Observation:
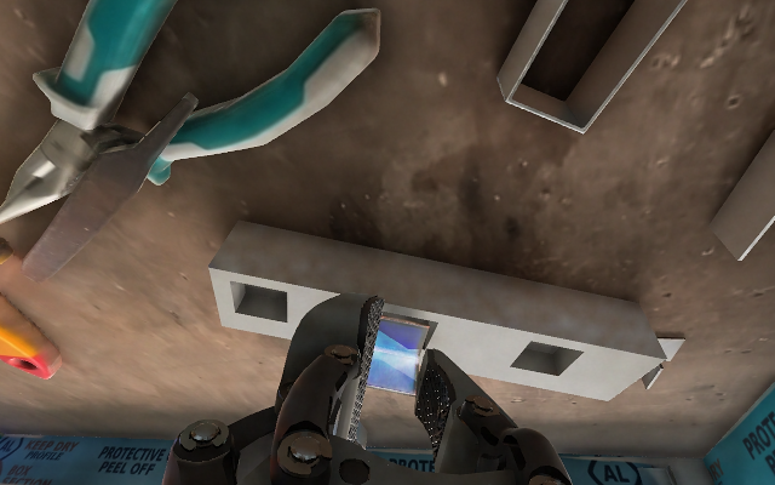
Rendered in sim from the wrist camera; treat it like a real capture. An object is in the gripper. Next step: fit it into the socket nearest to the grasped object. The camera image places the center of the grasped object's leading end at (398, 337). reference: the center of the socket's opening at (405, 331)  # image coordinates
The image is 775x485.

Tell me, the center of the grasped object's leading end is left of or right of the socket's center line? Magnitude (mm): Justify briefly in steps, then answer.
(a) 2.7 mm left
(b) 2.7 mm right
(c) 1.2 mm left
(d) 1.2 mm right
Leading end at (398, 337), socket at (405, 331)
Gap along the axis ≈ 8.1 mm
Pushed straight in, it lands at (399, 320)
Its miss has a component of 6.4 px left
Scale that way ≈ 2.33 px/mm
Offset = 6.4 / 2.33 = 2.7 mm
Final answer: a

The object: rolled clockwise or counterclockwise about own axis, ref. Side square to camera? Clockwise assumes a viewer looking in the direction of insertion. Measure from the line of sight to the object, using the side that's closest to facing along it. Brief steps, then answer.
Across its leading end, its midline runs from (372, 331) to (423, 342)
Square to the camera, that would run from (372, 334) to (424, 339)
So it's rolled about 9° clockwise
Final answer: clockwise

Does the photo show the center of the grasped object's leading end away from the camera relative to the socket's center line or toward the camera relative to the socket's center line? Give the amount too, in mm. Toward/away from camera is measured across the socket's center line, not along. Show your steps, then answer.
Leading end at (398, 337), socket at (405, 331)
Gap along the axis ≈ 8.1 mm
Pushed straight in, it lands at (399, 320)
Its miss has a component of 10.4 px toward the camera
Scale that way ≈ 1.37 px/mm
Offset = 10.4 / 1.37 = 7.6 mm
Final answer: toward, 7.6 mm

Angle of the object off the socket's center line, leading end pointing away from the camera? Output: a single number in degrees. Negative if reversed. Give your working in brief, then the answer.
If it were straight, the object would be seen about 57° from end-on
It's seen about 43° from end-on
Its tail end leans 57 - 43 = 14° toward the camera, so its leading end points away from the camera
Final answer: 14

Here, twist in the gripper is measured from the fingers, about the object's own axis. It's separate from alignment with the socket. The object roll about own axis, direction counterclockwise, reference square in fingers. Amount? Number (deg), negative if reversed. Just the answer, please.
0

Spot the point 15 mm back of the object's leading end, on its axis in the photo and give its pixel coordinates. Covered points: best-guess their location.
(396, 365)

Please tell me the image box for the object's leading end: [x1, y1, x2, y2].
[368, 313, 429, 359]

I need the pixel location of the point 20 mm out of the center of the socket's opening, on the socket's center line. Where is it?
(401, 374)
